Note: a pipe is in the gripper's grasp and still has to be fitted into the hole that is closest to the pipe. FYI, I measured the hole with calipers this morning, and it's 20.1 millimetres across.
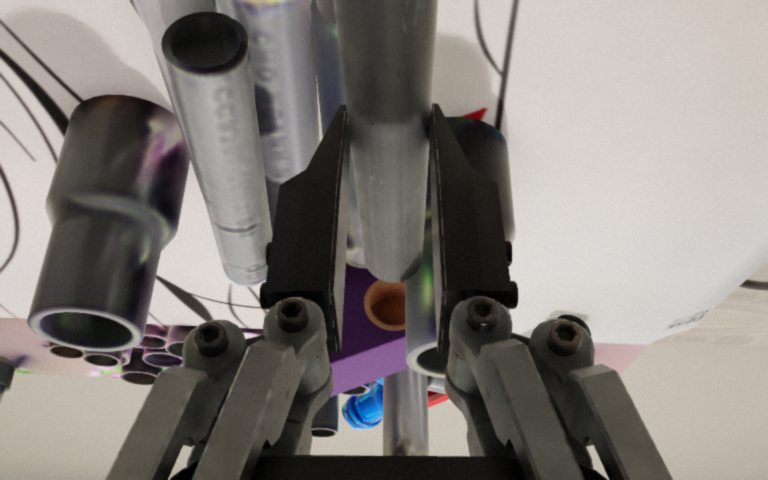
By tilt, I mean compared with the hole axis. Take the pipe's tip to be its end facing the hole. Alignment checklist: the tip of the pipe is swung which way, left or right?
right
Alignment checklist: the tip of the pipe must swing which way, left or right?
left
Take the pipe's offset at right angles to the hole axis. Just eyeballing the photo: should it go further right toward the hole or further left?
It should go further right.
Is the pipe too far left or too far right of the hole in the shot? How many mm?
Left, 2 mm
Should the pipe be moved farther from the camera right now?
Yes
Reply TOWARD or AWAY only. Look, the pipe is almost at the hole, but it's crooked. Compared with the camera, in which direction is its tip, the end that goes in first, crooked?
AWAY
